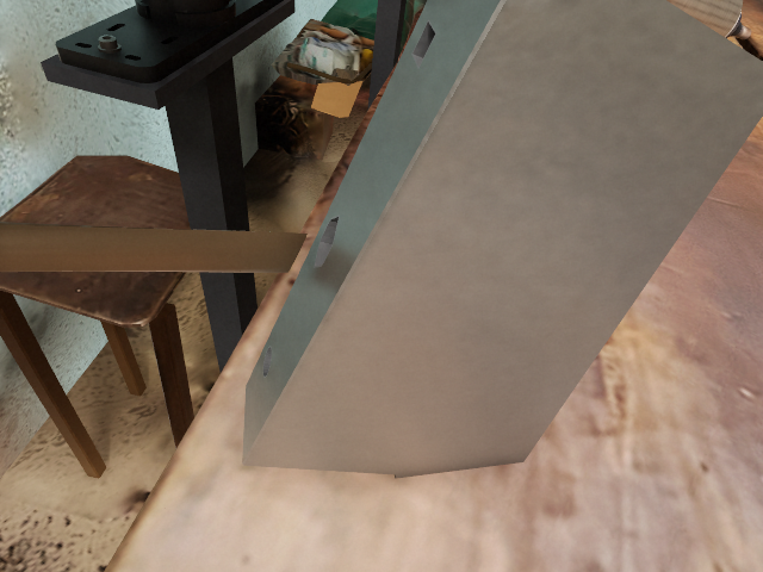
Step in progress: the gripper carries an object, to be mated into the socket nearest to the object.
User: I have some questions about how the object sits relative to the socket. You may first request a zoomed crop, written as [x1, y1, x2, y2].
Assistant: [150, 110, 400, 360]
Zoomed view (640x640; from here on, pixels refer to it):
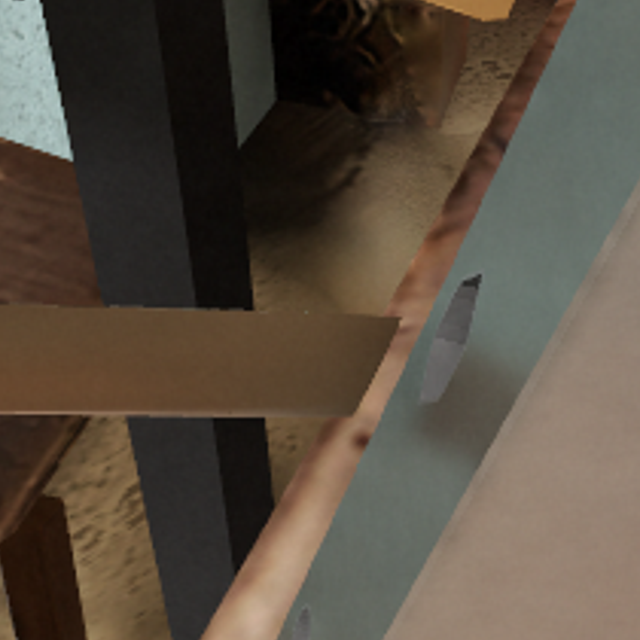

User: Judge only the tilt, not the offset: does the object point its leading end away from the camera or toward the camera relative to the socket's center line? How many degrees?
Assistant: Away, 19°

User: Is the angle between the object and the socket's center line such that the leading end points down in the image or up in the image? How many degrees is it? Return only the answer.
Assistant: Up, 10°

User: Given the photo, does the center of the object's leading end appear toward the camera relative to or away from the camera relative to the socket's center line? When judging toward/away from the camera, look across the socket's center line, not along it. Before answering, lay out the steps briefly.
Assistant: Leading end at [376, 368], socket at [449, 339]
Gap along the axis ≈ 3.8 mm
Pushed straight in, it lands at [413, 377]
Its miss has a component of 26.1 px away from the camera
Scale that way ≈ 2.89 px/mm
Offset = 26.1 / 2.89 = 9.0 mm
=> Away
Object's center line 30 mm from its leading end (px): [57, 361]
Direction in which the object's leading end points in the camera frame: [0.75, -0.02, 0.66]
